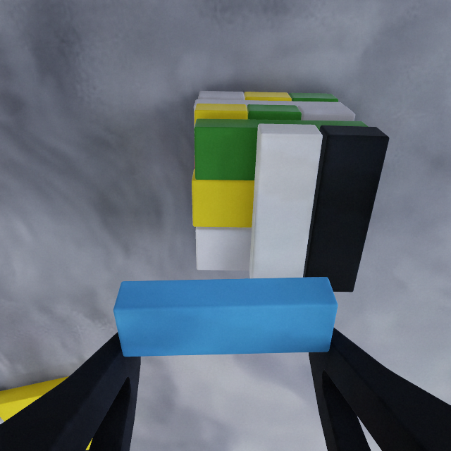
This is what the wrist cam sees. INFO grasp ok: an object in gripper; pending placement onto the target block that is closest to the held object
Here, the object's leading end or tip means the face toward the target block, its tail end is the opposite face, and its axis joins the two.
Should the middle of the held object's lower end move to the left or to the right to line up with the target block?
Left
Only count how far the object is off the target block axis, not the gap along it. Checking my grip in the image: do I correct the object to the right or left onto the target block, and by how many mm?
Left, 0.8 mm
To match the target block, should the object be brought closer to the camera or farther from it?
Closer
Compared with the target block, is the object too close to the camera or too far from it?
Too far
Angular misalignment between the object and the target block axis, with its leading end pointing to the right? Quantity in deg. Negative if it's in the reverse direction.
-1
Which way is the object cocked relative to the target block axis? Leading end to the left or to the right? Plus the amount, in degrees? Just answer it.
Left, 1°
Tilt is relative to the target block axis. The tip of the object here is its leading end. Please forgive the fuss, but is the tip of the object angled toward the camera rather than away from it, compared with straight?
Yes
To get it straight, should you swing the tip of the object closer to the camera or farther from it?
farther
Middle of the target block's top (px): [222, 205]
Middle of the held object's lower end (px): [225, 302]
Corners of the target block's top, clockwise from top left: [190, 179], [254, 180], [252, 228], [192, 228]
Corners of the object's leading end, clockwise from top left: [121, 280], [328, 275], [320, 322], [130, 326]
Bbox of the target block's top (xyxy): [190, 179, 254, 228]
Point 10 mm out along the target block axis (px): [222, 220]
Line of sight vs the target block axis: 26°
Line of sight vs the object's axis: 44°
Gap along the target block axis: 31.6 mm
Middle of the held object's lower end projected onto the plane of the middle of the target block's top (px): [225, 238]
